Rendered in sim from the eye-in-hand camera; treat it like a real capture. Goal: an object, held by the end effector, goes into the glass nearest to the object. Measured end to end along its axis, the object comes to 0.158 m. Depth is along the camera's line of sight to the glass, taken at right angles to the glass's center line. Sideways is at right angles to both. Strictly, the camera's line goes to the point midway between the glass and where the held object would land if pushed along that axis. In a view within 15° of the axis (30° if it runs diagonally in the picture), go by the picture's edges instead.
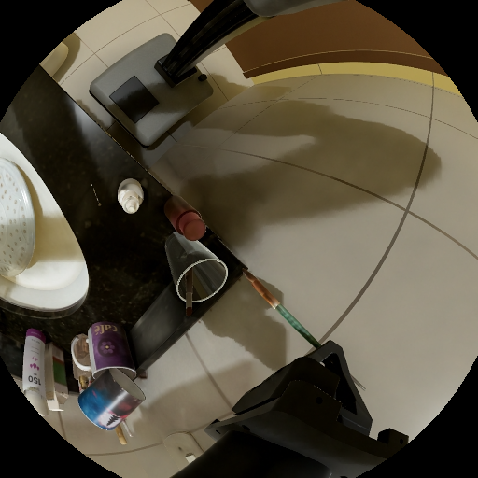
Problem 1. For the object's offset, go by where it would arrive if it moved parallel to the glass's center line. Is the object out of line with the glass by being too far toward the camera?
Yes
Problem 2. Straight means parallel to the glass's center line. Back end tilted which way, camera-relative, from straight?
Away from the camera.
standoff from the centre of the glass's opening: 37.8 mm
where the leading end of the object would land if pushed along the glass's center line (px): (223, 249)
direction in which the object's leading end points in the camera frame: [-0.58, -0.53, 0.62]
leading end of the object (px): (242, 268)
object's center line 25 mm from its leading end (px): (259, 286)
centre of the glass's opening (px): (203, 282)
